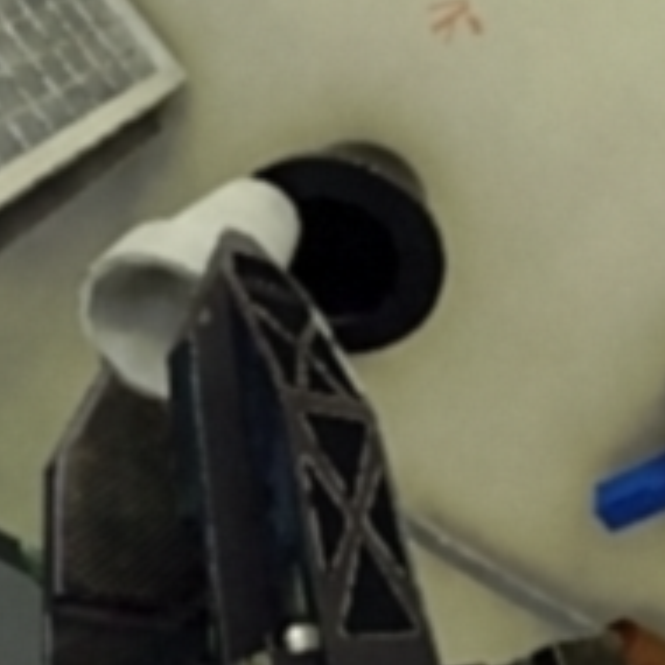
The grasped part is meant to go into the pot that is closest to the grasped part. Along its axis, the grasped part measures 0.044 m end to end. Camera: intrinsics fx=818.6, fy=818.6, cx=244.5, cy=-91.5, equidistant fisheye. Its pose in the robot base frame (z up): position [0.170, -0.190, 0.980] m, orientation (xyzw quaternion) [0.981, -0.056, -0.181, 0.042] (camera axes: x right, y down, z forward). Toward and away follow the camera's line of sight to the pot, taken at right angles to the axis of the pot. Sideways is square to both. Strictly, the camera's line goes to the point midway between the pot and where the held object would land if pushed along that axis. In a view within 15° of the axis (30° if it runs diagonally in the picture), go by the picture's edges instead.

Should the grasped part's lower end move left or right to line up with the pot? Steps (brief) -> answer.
Leading end at (254, 221), pot at (327, 262)
Gap along the axis ≈ 1.2 mm
Pushed straight in, it lands at (256, 218)
Its miss has a component of 83.5 px left
Scale that way ≈ 4.67 px/mm
Offset = 83.5 / 4.67 = 17.9 mm
=> Right
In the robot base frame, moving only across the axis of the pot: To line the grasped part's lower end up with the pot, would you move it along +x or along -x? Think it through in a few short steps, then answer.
Move right ≈ 17.9 mm, along [0.82, -0.57, 0.00]
Move to the far side ≈ -0.1 mm, along [-0.57, -0.82, 0.00]
x: 17.9 × 0.82 + -0.1 × -0.57 = 14.7 mm
=> +x
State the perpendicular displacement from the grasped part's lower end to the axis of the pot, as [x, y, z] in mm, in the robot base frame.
[14.7, -10.1, 0.0]
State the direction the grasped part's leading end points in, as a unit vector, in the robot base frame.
[0.01, 0.01, -1.00]
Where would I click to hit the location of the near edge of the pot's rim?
(362, 211)
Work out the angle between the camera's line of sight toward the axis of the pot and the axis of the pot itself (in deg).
34 degrees
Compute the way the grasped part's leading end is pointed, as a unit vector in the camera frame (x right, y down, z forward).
[0.36, -0.12, 0.92]
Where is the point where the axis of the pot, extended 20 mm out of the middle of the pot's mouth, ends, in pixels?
(299, 312)
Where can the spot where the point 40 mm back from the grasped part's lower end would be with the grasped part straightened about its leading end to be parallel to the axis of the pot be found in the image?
(174, 320)
